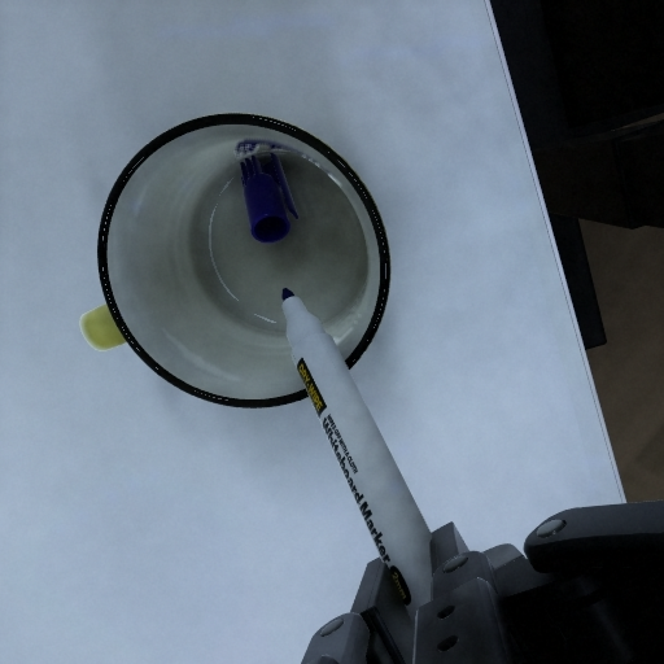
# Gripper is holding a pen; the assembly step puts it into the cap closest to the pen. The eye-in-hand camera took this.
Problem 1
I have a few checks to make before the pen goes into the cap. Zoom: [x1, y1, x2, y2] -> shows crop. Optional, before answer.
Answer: [150, 170, 340, 360]
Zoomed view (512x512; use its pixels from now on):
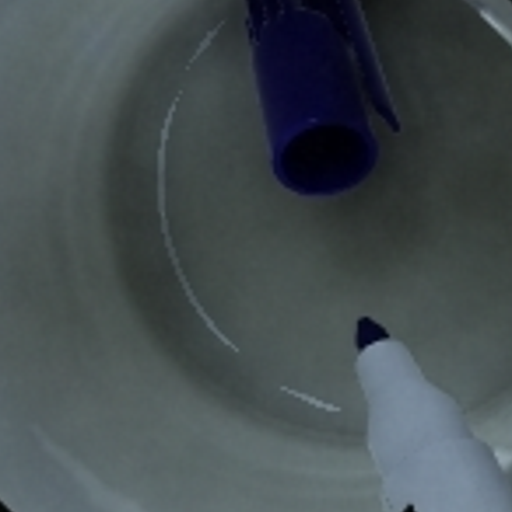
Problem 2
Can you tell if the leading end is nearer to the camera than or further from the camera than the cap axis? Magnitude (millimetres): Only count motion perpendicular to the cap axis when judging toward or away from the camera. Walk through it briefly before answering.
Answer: Leading end at [362, 319], cap at [325, 158]
Gap along the axis ≈ 33.3 mm
Pushed straight in, it lands at [320, 150]
Its miss has a component of 9.4 px nearer to the camera
Scale that way ≈ 5.02 px/mm
Offset = 9.4 / 5.02 = 1.9 mm
So: Nearer, 1.9 mm
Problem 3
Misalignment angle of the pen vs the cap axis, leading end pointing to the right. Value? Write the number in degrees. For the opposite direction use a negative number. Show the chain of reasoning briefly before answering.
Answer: Leading end at [362, 319]
30 mm back along its center line: [442, 487]
If it were straight, that would be at [408, 502]
The difference has a component of 36.6 px to the right
At about 8.22 px/mm, that's 36.6 / 8.22 = 4.5 mm
Its tail end leans asin(4.5 / 30) = 9° that way, so its leading end points to the left
So: -9
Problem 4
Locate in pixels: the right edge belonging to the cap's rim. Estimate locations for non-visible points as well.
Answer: [369, 148]
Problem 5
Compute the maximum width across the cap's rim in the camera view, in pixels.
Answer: 90 px
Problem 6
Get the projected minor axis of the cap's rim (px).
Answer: 65 px
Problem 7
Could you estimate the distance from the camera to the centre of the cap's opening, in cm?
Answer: 22.6 cm
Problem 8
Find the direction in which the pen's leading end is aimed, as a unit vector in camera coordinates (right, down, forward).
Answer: [-0.37, -0.73, 0.57]
